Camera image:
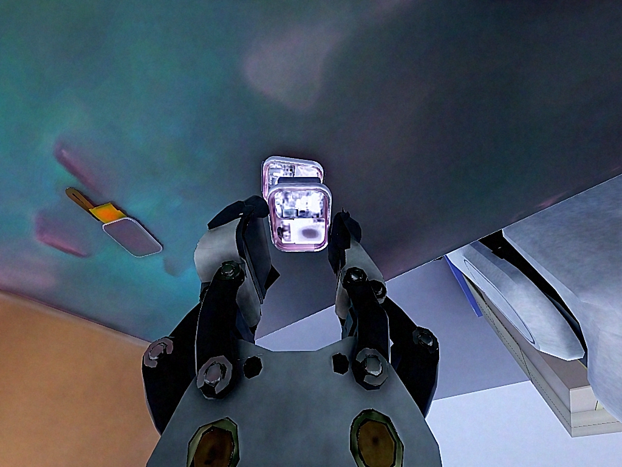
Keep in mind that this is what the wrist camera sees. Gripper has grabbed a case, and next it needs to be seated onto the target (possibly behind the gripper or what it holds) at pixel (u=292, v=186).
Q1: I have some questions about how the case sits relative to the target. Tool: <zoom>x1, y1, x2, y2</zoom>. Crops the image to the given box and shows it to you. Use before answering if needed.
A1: <zoom>230, 120, 390, 280</zoom>
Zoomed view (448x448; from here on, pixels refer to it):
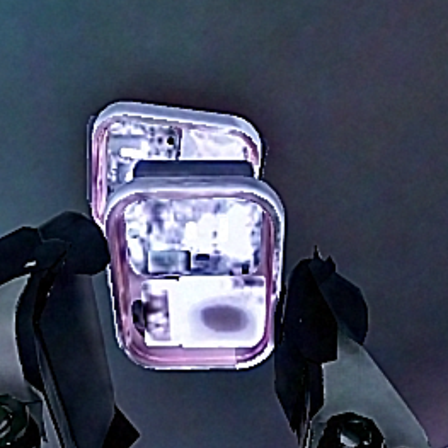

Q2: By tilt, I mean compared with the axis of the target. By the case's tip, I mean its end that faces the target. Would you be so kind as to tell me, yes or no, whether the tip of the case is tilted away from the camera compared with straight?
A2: Yes

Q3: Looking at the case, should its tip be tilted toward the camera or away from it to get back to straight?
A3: toward

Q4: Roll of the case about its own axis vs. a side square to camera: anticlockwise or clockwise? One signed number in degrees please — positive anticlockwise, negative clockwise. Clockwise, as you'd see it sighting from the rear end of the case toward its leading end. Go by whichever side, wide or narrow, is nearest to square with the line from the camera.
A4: 4.6

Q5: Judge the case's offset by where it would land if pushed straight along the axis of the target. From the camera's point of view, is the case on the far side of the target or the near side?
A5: The far side

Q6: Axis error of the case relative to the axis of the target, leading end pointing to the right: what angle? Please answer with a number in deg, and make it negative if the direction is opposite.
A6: 0.8

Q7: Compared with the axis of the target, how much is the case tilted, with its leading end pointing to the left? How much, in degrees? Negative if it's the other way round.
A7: -0.8

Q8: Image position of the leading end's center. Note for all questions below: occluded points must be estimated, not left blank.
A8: x=197, y=262

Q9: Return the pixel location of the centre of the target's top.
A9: x=174, y=188

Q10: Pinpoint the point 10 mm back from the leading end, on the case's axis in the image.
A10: x=195, y=283

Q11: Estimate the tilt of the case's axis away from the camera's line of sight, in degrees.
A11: 27.4

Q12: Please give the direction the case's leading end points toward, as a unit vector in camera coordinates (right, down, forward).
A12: [-0.02, -0.54, 0.84]

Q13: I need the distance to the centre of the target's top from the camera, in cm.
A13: 16.4 cm

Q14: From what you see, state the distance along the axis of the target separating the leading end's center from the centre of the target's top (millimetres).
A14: 30.9

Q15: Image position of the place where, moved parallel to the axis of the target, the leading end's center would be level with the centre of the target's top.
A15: x=199, y=202
